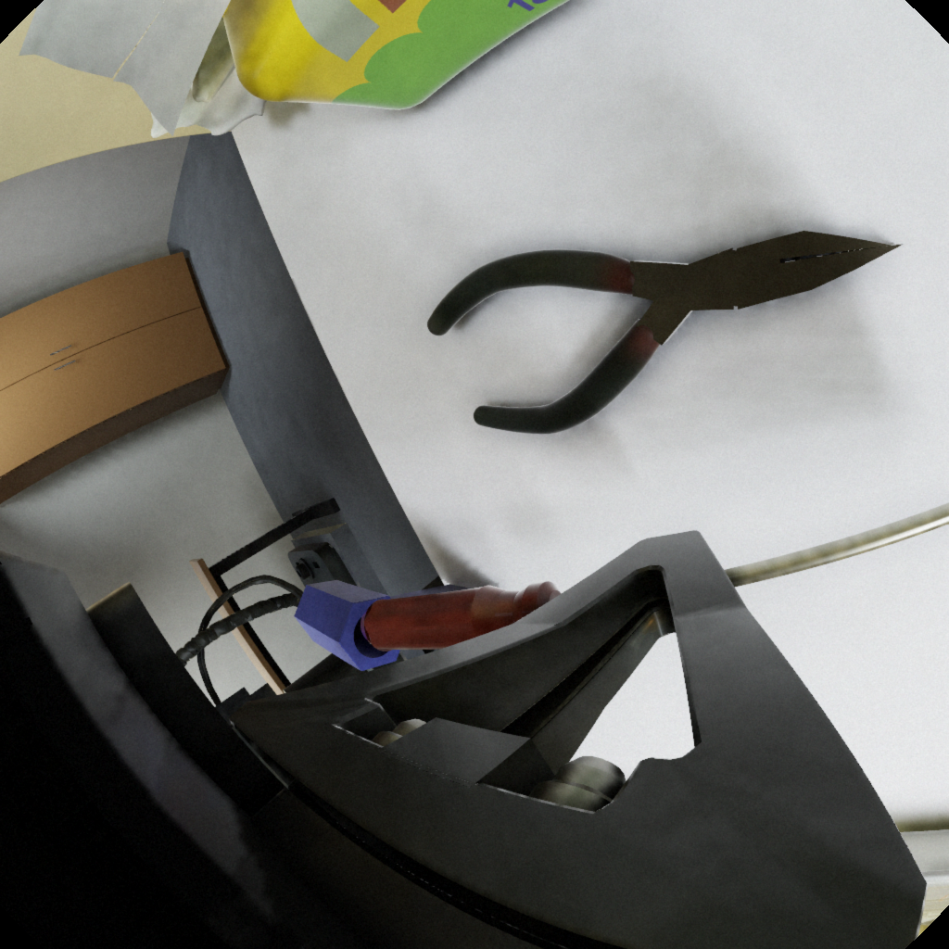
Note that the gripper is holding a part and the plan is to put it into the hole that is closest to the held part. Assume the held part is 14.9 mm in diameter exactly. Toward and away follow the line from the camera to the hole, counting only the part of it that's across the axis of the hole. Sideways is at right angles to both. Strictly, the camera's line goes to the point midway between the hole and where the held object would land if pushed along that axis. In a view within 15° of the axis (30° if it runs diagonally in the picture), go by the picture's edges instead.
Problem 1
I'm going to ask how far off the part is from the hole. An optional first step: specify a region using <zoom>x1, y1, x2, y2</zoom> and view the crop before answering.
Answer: <zoom>230, 490, 520, 780</zoom>
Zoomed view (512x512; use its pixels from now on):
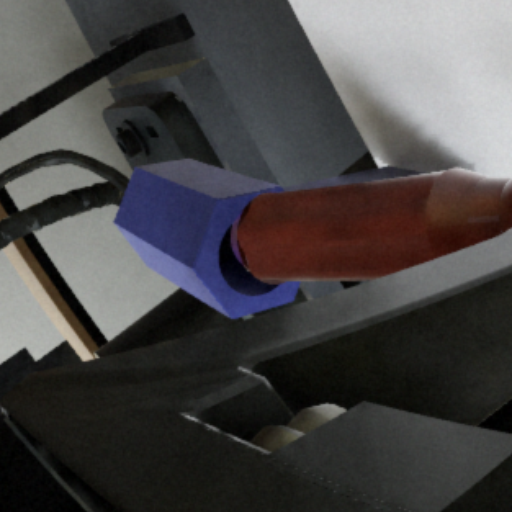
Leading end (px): (250,239)
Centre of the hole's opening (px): (257,253)
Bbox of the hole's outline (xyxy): [218, 210, 295, 295]
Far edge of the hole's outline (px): (291,267)
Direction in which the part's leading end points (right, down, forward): [-0.78, 0.27, 0.56]
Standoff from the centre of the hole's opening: 11 mm
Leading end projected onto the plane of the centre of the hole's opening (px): (218,225)
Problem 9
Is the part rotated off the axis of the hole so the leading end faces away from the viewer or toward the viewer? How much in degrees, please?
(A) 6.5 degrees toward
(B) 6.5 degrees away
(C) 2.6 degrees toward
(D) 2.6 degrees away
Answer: C
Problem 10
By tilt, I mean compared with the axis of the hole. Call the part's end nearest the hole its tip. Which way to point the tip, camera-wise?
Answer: Away from the camera.
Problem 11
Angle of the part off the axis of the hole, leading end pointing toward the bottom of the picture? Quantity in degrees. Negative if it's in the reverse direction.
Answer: +15.7
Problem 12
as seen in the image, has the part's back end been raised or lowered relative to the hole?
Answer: it's been raised.
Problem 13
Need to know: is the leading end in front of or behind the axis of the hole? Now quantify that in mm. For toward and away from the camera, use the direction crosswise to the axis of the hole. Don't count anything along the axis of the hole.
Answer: In front, 10 mm
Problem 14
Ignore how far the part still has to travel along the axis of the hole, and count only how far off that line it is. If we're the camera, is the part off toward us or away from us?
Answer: toward us
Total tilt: 15.9 degrees
